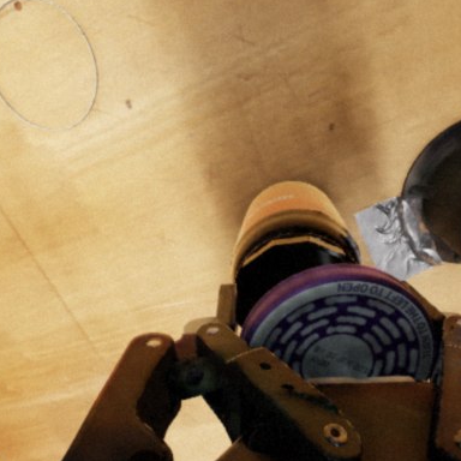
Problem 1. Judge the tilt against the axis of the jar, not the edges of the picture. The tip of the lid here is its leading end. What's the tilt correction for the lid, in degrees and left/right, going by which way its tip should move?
7° right

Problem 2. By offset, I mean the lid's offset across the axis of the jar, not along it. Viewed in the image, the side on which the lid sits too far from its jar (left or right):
Right
